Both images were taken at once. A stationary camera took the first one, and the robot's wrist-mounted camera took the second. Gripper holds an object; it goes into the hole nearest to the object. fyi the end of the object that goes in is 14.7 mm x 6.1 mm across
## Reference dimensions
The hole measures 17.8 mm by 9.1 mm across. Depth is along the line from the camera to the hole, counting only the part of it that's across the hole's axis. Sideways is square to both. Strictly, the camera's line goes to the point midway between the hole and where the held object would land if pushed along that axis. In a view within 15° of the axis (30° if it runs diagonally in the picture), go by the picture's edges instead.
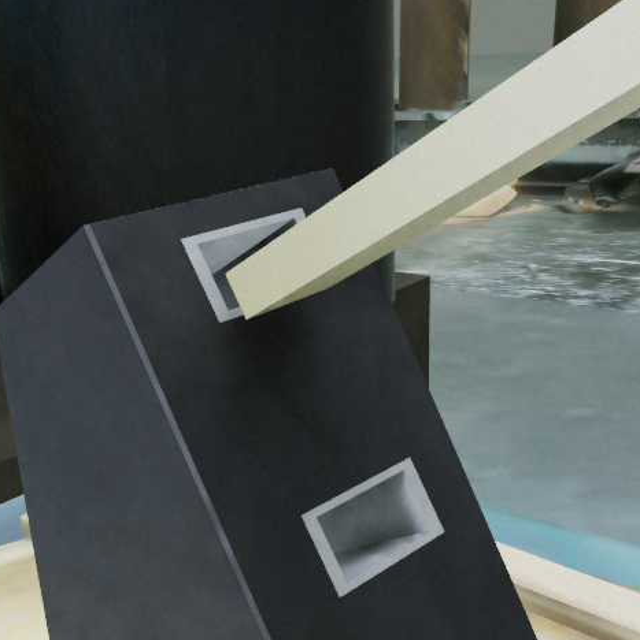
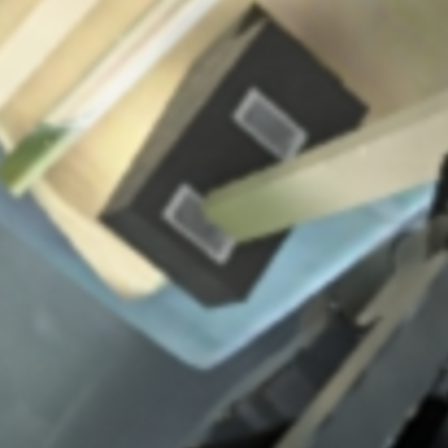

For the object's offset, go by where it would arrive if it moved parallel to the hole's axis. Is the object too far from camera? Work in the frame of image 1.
No
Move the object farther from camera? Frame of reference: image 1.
Yes
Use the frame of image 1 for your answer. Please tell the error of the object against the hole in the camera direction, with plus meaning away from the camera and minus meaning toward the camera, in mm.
-3.5 mm
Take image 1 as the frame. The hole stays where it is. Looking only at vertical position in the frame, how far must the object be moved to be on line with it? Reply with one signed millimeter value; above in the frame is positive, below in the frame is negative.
+3.1 mm
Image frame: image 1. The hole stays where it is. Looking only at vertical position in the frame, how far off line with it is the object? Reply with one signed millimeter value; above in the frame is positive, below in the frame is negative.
-3.1 mm
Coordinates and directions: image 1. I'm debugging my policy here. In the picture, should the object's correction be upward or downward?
Upward
